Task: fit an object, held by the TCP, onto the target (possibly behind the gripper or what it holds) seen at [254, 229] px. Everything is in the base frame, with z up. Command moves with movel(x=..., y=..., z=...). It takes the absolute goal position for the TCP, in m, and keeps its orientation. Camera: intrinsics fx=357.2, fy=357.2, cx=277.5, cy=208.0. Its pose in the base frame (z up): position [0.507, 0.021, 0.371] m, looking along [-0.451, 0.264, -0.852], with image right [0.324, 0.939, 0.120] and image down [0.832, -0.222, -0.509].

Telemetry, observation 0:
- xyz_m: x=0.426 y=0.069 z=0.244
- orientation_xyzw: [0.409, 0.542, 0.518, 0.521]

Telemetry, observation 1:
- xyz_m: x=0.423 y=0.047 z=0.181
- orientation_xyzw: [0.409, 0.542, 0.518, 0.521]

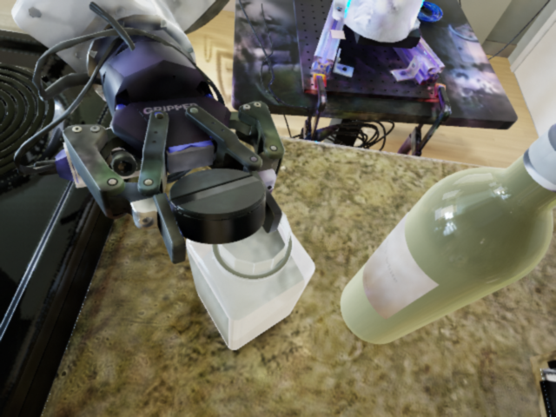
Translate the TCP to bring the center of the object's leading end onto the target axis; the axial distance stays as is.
movel(x=0.430, y=0.068, z=0.181)

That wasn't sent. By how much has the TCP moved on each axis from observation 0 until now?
x=-0.003 y=-0.022 z=-0.063

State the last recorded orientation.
[0.409, 0.542, 0.518, 0.521]

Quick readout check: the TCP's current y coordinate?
0.047 m
